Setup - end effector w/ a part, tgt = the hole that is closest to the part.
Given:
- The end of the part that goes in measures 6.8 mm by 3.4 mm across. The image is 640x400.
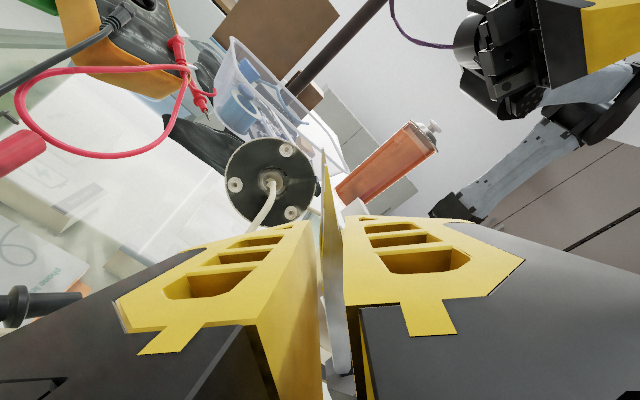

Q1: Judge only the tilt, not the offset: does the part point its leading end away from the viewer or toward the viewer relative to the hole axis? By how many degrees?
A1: away, 7°
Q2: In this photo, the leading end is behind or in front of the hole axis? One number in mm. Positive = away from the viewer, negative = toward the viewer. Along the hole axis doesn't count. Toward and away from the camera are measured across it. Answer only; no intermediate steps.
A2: -1.0
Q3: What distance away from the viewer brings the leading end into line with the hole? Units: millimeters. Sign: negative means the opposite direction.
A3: 1.0
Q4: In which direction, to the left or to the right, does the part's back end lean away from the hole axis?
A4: right
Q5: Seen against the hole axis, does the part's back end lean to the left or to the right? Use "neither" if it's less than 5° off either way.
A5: right
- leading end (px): [342, 369]
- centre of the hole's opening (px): [348, 368]
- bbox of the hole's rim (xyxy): [336, 359, 360, 378]
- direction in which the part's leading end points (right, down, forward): [0.09, 0.87, 0.48]
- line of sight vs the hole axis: 36°
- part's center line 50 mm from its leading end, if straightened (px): [303, 265]
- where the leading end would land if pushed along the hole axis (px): [343, 373]
